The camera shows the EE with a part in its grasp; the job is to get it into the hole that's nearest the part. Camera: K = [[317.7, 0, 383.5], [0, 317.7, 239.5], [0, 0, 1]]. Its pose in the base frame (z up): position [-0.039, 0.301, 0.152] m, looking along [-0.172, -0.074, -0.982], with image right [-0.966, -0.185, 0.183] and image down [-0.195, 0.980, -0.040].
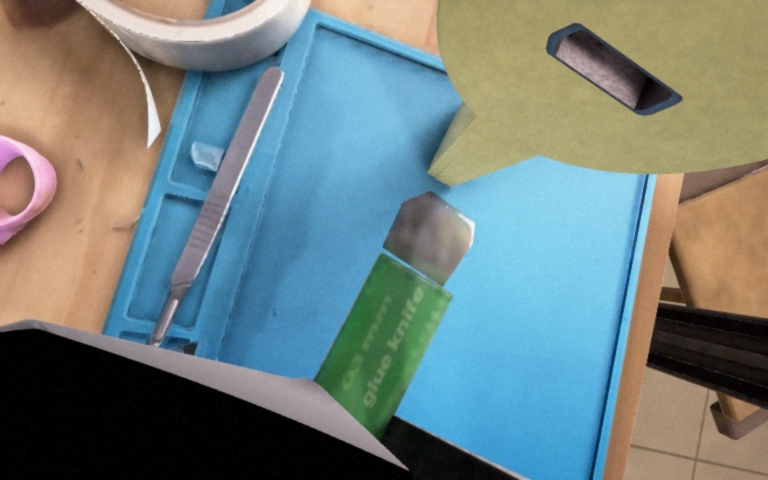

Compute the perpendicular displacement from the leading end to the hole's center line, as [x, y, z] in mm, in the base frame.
[-11.6, 3.3, 19.4]

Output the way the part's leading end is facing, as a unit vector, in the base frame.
[-0.27, -0.95, 0.14]

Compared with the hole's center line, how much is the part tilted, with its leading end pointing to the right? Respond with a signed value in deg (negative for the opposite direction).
3

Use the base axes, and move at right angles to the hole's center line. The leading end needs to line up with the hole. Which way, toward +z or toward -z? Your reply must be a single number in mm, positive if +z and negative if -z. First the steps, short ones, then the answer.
Move to the right ≈ 18.8 mm, along [-0.88, 0.25, 0.40]
Move away from the viewer ≈ -12.9 mm, along [-0.39, 0.11, -0.92]
z: 18.8 × 0.4 + -12.9 × -0.92 = 19.4 mm
Answer: 19.4

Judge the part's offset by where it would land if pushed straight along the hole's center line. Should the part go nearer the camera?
Yes

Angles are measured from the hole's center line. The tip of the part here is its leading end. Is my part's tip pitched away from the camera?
No.

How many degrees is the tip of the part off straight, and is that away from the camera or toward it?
8°, toward the camera

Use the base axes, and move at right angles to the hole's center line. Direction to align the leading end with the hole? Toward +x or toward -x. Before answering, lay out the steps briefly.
Move to the right ≈ 18.8 mm, along [-0.88, 0.25, 0.40]
Move away from the viewer ≈ -12.9 mm, along [-0.39, 0.11, -0.92]
x: 18.8 × -0.88 + -12.9 × -0.39 = -11.5 mm
Answer: -x
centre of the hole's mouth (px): (610, 72)
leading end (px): (451, 202)
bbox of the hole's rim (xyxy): [554, 30, 672, 109]
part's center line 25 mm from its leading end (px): (403, 293)
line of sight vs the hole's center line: 47°
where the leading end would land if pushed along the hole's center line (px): (506, 89)
